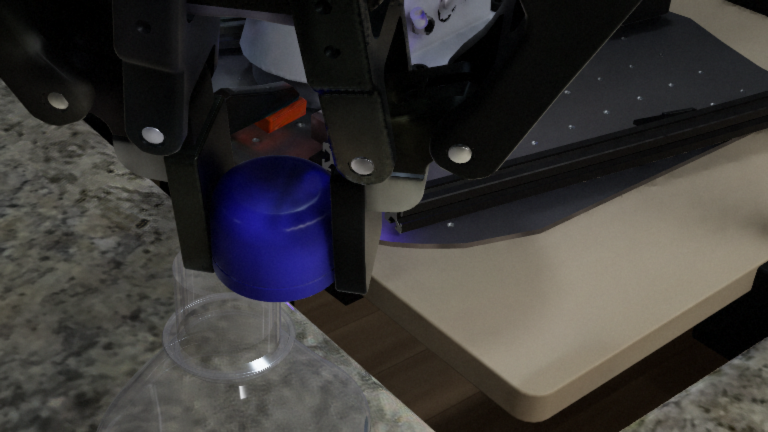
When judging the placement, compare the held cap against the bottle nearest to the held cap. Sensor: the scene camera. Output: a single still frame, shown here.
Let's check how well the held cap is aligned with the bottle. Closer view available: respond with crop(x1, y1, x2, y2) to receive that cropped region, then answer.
crop(90, 52, 470, 432)
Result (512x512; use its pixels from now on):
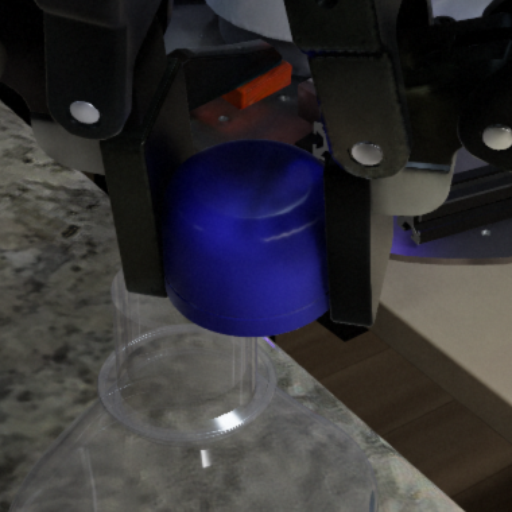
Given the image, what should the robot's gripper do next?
Swing the held cap's tail end 2 deg right and 6 deg to the far side, pivoting on its lower end. Shift the held cap 12.1 mm left and 4.0 mm to the far side. Then slide it straight on.
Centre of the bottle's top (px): (184, 286)
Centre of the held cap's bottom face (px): (255, 275)
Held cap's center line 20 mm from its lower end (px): (251, 183)
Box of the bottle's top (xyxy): [110, 245, 257, 331]
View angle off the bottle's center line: 54 deg
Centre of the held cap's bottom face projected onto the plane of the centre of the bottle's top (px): (254, 298)
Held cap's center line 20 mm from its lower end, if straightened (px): (255, 176)
